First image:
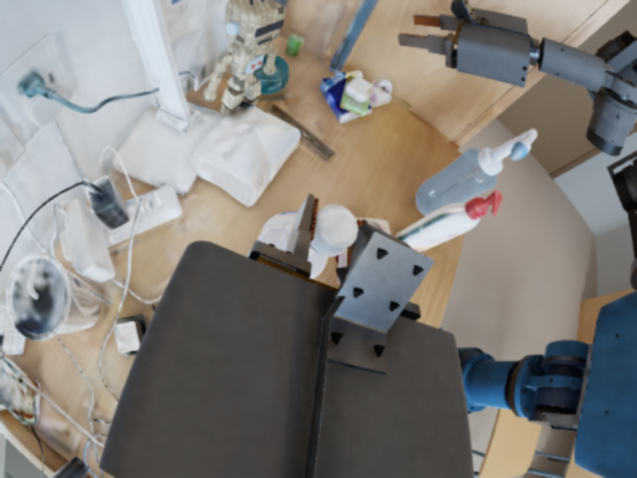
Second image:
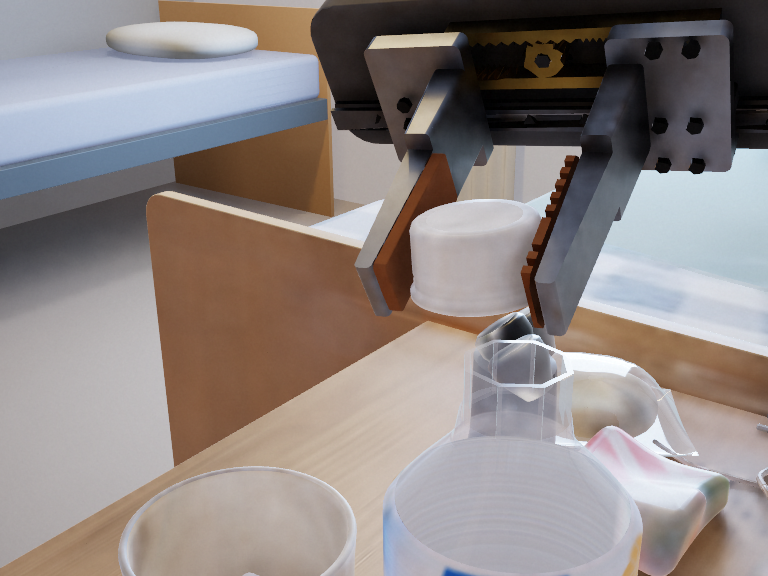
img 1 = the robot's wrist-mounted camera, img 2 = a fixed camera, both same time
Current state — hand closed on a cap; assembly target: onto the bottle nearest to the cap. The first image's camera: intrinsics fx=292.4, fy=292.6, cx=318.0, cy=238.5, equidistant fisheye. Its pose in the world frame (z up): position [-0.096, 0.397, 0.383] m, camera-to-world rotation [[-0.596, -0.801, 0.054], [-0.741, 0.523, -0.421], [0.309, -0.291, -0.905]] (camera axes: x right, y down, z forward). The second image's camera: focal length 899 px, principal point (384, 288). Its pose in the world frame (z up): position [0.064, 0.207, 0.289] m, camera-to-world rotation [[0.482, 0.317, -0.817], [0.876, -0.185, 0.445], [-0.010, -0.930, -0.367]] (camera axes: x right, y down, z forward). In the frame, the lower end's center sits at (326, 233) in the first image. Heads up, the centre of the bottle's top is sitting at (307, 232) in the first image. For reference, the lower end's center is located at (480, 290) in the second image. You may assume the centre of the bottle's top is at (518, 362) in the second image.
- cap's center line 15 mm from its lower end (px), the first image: (337, 226)
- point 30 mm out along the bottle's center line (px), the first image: (321, 216)
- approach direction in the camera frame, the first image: [-0.31, 0.29, 0.91]
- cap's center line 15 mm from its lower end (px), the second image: (474, 225)
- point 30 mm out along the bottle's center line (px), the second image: (524, 230)
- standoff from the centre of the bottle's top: 0.0143 m
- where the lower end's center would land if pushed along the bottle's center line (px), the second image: (478, 349)
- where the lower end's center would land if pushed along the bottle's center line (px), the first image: (319, 240)
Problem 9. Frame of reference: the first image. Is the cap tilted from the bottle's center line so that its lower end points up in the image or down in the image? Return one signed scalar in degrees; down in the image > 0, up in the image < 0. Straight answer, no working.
0.9
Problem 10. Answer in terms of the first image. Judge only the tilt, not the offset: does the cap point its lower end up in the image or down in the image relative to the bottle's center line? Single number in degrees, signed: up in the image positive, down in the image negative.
-0.9
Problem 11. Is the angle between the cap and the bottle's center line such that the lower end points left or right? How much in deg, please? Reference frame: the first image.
left, 6.0°
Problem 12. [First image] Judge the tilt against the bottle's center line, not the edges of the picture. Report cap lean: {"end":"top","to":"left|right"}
{"end":"top","to":"right"}
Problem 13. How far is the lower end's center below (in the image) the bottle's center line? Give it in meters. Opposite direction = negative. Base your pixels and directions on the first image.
0.0050
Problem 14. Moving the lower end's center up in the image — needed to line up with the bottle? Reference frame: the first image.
yes
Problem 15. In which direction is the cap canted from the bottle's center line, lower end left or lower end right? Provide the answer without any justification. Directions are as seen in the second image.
right
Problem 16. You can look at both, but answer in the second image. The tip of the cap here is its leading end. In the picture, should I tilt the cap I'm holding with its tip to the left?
Yes
